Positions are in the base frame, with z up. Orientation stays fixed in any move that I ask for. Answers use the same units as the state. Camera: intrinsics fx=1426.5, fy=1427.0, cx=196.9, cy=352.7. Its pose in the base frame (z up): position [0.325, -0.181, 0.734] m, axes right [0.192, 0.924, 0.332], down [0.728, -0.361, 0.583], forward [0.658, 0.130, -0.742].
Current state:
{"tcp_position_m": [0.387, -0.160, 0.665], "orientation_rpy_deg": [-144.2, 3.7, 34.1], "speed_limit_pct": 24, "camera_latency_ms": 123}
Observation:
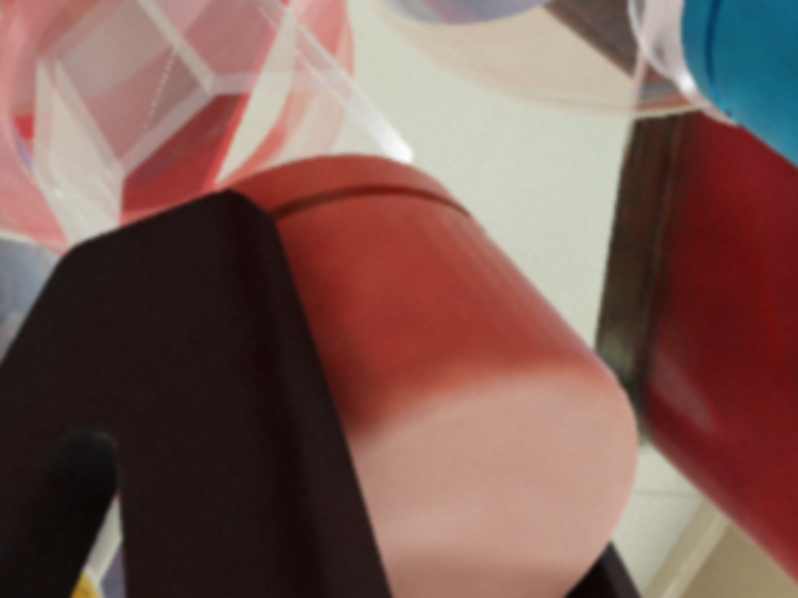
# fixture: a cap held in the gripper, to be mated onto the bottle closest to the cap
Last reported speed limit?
24%

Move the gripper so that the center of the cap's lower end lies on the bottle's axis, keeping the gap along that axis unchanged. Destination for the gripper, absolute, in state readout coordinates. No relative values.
[0.383, -0.158, 0.665]
